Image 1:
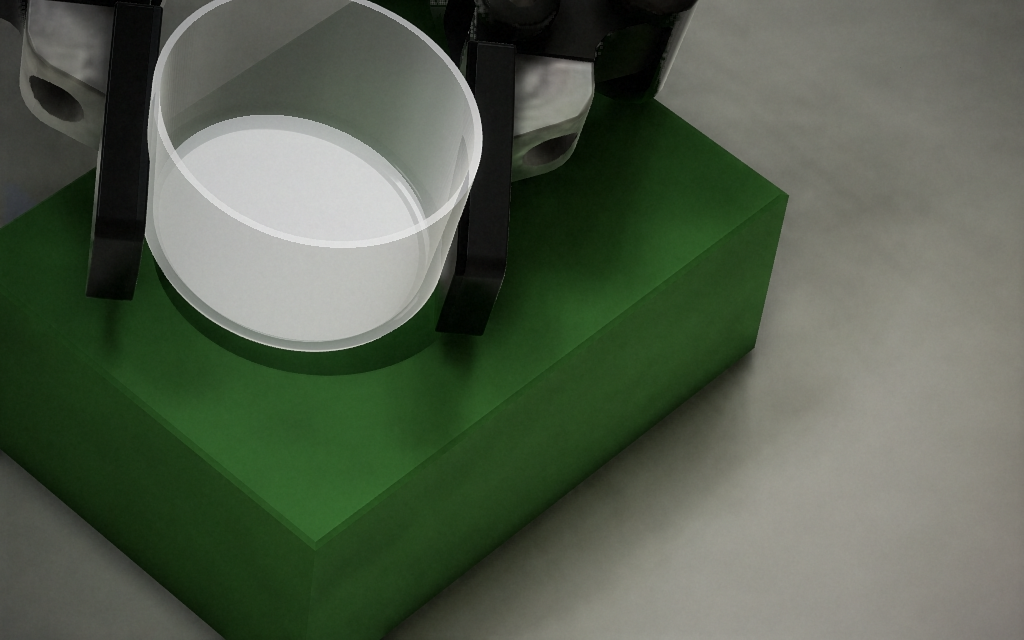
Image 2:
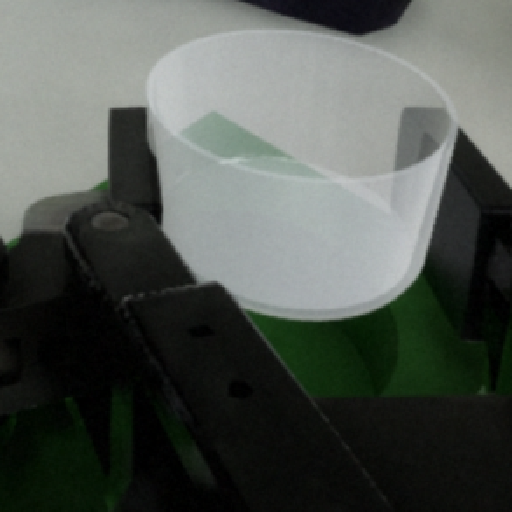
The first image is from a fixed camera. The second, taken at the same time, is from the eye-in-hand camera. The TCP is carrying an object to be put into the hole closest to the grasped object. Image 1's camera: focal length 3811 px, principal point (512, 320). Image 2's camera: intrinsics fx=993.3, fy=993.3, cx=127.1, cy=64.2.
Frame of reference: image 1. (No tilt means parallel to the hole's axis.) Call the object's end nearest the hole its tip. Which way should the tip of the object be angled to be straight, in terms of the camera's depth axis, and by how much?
Toward the camera, 5°
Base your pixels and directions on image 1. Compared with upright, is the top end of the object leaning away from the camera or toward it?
toward
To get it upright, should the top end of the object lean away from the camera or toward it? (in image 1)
away
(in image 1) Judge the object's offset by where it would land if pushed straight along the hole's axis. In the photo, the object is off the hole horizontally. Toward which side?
The left side
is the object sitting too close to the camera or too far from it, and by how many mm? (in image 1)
too close to the camera, 6.2 mm
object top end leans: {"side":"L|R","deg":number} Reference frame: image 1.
{"side":"R","deg":5}
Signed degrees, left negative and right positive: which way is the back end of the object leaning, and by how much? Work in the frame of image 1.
+5°
